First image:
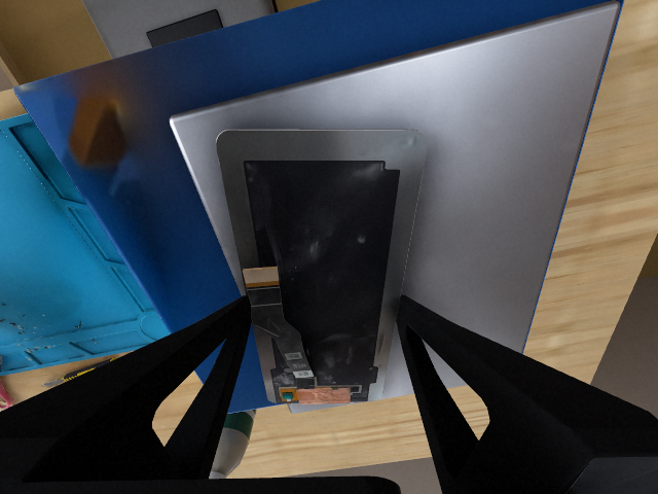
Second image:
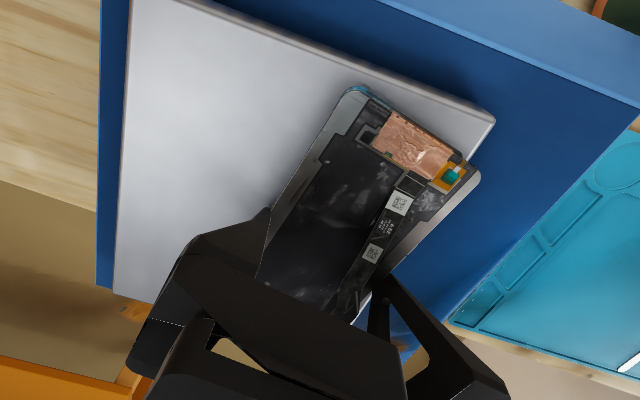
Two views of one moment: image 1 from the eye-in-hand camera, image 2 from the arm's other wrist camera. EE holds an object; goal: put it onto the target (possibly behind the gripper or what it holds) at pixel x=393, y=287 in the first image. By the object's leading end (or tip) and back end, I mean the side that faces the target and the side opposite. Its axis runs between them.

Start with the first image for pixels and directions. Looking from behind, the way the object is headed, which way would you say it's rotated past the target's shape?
Clockwise.

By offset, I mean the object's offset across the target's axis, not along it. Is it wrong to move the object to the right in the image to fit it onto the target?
No
